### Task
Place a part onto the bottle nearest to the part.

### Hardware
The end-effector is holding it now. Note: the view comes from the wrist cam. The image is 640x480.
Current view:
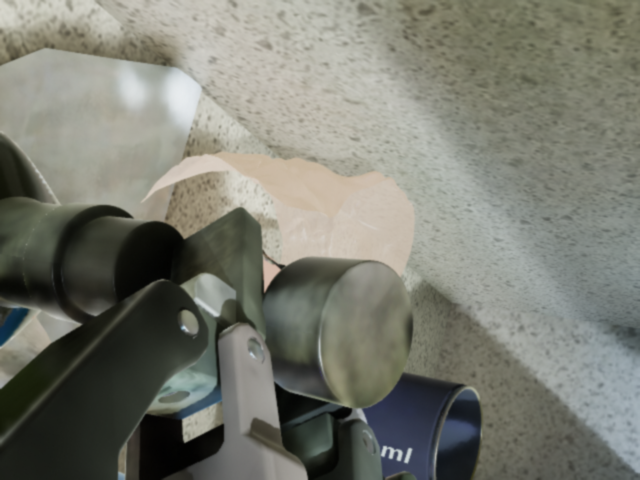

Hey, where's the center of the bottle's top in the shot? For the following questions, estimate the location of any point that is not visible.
(155, 273)
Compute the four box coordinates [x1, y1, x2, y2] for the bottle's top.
[113, 221, 192, 326]
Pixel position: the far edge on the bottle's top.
(191, 280)
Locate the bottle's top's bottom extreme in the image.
(145, 326)
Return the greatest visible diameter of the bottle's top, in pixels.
106
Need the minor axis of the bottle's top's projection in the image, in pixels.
78
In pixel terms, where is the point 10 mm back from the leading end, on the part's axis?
(337, 329)
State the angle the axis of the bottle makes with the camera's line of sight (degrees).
43.7
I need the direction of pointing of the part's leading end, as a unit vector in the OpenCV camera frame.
[-0.72, -0.03, 0.69]
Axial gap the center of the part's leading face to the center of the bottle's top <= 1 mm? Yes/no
No
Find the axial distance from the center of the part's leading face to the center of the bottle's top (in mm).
34.4
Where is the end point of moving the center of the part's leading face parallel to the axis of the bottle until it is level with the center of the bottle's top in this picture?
(191, 303)
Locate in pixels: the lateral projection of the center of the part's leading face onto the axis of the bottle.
(271, 291)
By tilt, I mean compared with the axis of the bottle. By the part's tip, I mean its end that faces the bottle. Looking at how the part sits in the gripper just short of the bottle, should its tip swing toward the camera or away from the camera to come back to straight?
Its tip should swing 10.1° toward the camera.
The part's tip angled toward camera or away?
away
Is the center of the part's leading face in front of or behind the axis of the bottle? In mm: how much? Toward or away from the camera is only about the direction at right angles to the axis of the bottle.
13.8 mm behind
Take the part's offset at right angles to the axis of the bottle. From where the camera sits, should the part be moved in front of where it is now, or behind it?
in front
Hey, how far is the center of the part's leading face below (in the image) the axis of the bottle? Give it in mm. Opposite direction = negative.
5.6
